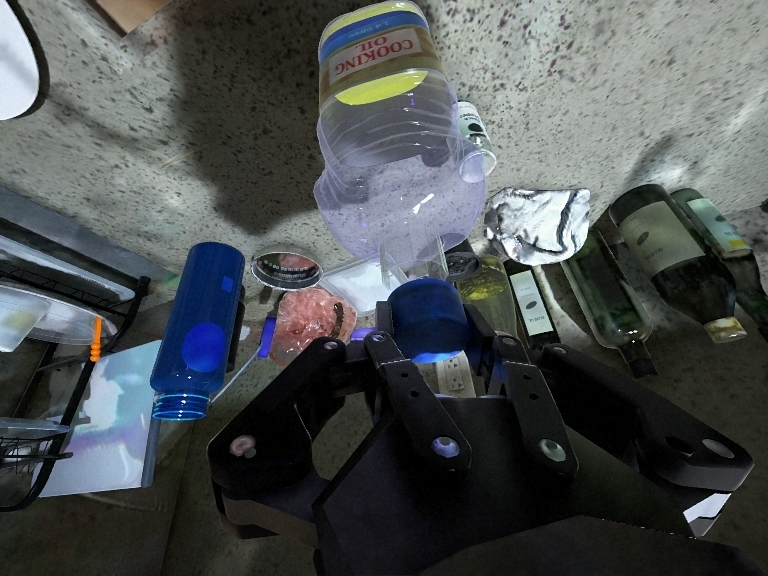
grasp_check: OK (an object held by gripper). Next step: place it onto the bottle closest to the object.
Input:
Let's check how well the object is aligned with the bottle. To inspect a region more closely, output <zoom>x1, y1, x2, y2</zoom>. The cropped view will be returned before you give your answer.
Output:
<zoom>340, 240, 500, 400</zoom>
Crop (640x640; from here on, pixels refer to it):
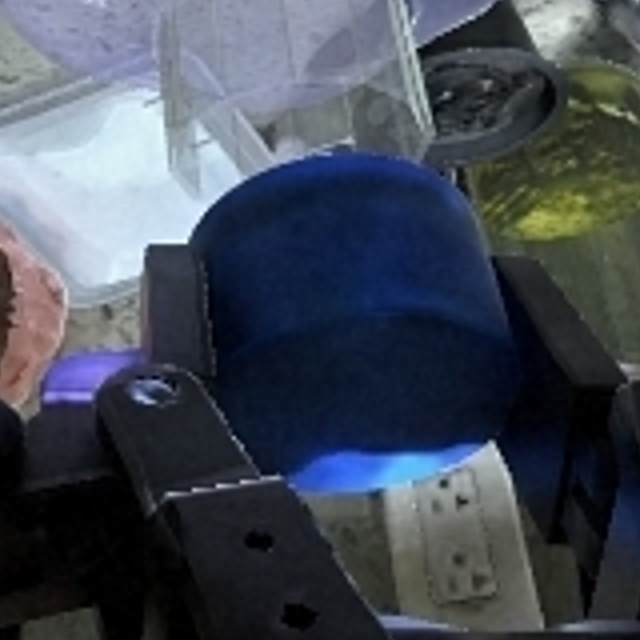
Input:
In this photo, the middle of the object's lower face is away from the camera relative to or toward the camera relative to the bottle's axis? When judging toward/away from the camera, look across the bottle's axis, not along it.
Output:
away
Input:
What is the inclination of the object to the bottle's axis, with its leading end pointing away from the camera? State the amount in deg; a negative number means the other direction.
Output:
12
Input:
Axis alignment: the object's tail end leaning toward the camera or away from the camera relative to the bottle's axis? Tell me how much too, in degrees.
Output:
toward, 12°
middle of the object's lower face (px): (329, 251)
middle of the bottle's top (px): (299, 153)
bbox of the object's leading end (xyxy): [183, 147, 478, 338]
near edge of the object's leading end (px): (314, 150)
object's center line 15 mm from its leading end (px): (344, 339)
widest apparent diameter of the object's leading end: 297 px
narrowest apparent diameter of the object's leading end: 187 px
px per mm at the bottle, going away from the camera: 3.9
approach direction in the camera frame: [-0.08, -0.86, 0.51]
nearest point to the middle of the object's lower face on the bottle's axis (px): (308, 210)
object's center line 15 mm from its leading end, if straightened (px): (345, 350)
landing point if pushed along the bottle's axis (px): (320, 197)
